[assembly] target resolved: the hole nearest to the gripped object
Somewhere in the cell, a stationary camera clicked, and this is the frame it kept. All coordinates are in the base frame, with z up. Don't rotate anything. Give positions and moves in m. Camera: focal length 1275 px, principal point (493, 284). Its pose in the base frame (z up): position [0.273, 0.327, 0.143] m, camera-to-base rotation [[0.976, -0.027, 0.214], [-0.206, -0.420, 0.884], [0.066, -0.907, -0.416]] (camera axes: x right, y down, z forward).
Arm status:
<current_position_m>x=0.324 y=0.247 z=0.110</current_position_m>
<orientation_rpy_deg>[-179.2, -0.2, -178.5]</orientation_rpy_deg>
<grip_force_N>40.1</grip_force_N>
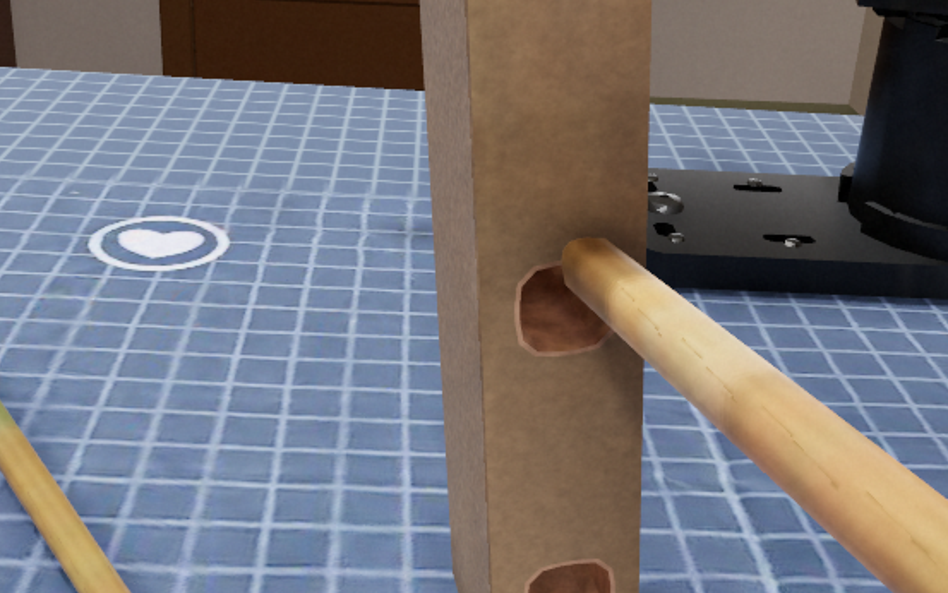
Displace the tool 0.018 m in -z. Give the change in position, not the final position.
x=0.000 y=0.000 z=-0.018

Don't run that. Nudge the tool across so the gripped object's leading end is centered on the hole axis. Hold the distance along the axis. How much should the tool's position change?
x=-0.001 y=0.000 z=-0.008
